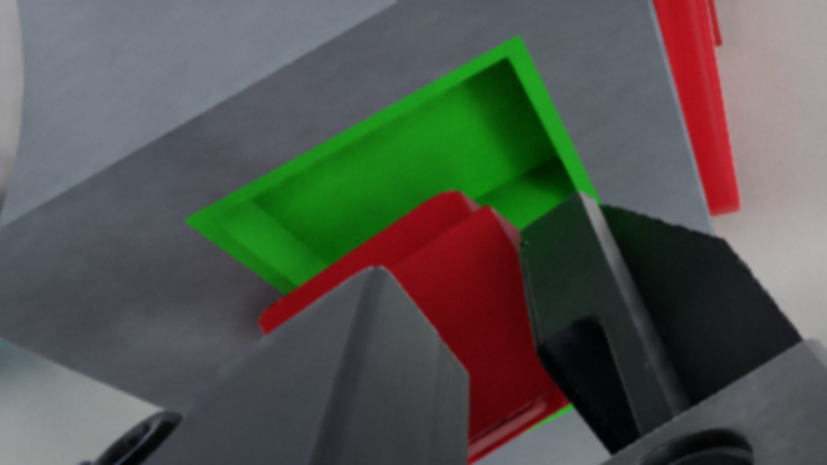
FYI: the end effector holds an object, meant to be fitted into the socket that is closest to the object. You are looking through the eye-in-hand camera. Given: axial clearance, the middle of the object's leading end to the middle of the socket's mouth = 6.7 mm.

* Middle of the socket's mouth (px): (420, 214)
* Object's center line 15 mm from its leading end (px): (452, 378)
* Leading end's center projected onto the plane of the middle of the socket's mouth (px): (371, 223)

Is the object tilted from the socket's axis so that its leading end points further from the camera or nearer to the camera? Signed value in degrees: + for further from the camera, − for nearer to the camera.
-15

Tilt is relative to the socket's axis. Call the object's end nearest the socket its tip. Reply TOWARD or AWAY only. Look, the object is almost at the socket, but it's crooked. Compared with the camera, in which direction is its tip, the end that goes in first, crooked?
TOWARD

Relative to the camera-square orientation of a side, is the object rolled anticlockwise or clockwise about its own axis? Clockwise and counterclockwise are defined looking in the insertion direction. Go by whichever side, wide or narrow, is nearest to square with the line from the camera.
Anticlockwise

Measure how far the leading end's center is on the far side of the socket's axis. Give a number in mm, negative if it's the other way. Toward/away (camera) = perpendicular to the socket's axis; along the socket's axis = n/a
-2

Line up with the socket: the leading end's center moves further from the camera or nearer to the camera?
Further

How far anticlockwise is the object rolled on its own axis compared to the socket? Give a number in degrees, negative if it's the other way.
3
